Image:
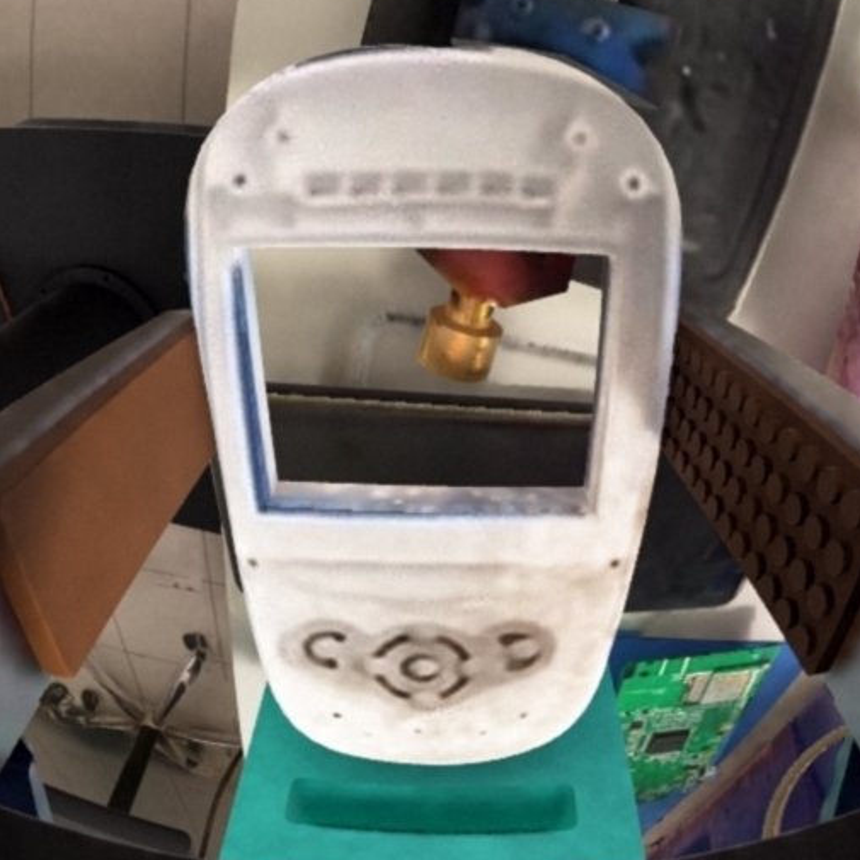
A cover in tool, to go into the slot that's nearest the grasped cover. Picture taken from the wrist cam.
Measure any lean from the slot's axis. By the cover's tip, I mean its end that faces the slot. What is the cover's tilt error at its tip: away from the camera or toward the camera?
The tip is off by 6.7° toward the camera.
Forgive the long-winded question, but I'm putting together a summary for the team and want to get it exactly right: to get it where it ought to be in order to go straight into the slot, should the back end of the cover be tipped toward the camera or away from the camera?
Toward
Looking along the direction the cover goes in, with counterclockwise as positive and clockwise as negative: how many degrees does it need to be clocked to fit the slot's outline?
-1.8°
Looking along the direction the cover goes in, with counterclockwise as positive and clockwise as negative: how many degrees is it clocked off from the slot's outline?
1.8°
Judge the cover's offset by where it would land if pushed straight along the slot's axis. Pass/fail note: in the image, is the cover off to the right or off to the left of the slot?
Off to the right
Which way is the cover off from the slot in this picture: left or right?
right
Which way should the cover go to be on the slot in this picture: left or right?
left
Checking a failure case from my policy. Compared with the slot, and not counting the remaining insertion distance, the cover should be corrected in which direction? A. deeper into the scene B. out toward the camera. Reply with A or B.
B
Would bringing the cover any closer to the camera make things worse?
No
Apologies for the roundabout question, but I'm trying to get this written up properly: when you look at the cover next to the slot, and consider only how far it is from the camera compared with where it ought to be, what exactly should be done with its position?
Move it closer to the camera
